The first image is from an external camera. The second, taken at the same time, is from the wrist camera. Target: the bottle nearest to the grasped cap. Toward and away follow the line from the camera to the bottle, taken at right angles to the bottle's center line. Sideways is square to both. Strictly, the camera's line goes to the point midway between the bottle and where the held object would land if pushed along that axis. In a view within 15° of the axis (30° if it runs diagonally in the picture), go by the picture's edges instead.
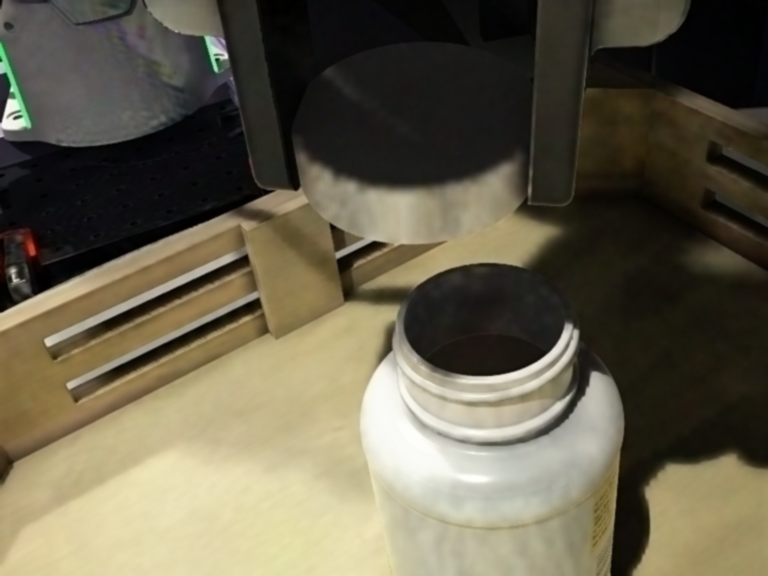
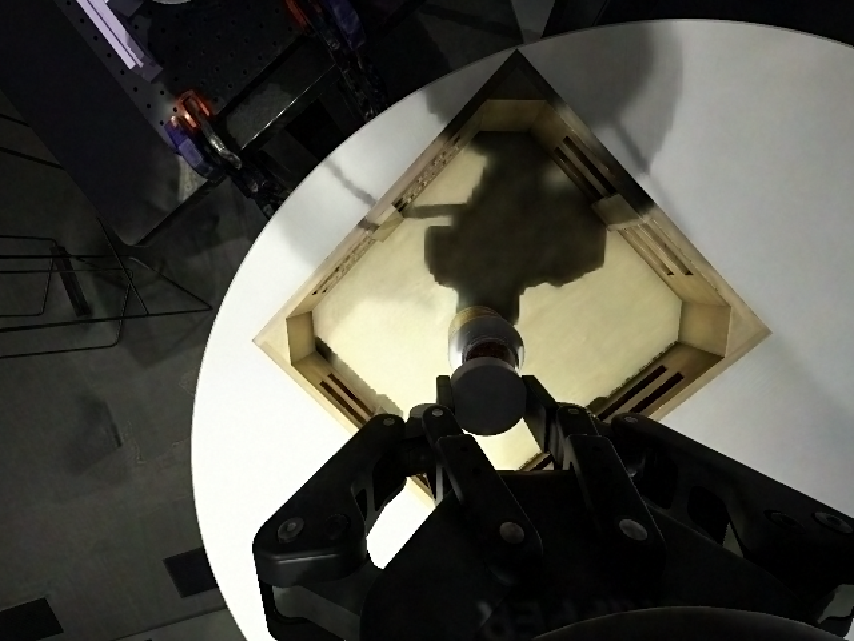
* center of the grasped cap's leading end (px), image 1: [418, 161]
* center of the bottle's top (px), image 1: [483, 317]
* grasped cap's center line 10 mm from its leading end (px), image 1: [415, 112]
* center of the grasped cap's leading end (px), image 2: [484, 391]
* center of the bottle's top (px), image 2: [491, 364]
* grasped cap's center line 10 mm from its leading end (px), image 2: [487, 401]
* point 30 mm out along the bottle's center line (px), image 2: [498, 380]
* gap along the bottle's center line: 38 mm
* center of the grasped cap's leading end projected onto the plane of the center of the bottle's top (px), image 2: [477, 369]
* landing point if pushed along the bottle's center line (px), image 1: [436, 326]
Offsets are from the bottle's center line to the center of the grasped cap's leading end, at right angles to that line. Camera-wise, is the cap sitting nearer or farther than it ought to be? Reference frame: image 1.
nearer
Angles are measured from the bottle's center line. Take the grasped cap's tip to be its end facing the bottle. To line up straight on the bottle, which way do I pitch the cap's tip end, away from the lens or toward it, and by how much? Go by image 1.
Toward the lens, 6°
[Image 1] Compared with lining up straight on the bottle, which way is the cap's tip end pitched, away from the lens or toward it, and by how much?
Away from the lens, 6°
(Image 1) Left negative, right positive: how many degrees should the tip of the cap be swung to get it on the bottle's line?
2°
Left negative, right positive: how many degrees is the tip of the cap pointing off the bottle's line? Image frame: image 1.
-2°
